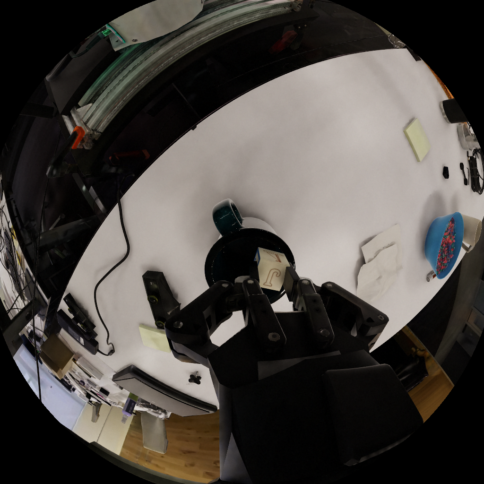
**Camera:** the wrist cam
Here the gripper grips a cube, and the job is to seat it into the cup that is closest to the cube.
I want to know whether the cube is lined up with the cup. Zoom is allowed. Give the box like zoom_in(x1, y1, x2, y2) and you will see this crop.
zoom_in(160, 180, 330, 350)
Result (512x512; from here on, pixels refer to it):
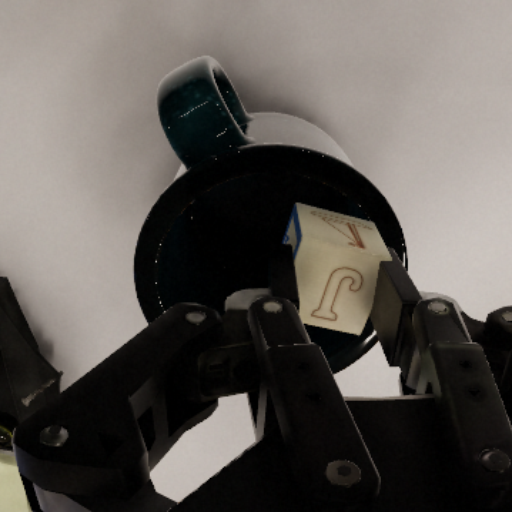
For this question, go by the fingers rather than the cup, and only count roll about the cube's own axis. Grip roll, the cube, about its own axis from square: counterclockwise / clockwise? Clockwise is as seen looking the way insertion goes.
clockwise
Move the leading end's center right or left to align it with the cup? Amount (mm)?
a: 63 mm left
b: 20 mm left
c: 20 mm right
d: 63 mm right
b
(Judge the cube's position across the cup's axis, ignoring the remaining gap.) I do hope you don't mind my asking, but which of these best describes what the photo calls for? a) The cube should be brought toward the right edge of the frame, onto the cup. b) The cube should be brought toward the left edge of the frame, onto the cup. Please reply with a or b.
b
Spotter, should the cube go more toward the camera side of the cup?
No
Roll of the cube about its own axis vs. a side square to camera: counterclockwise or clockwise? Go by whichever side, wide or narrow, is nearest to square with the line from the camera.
clockwise
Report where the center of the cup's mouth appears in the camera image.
[271, 283]
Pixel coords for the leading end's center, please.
[322, 248]
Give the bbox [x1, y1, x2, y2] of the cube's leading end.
[271, 201, 374, 291]
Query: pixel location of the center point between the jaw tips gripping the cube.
[328, 271]
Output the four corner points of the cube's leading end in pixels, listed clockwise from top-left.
[295, 201], [374, 221], [347, 291], [271, 273]
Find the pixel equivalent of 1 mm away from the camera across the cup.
2.4
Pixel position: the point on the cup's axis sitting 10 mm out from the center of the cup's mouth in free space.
[272, 297]
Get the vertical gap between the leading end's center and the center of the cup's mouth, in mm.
1 mm
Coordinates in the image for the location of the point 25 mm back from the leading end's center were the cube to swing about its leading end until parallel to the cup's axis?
[331, 281]
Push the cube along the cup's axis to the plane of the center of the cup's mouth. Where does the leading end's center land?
[322, 247]
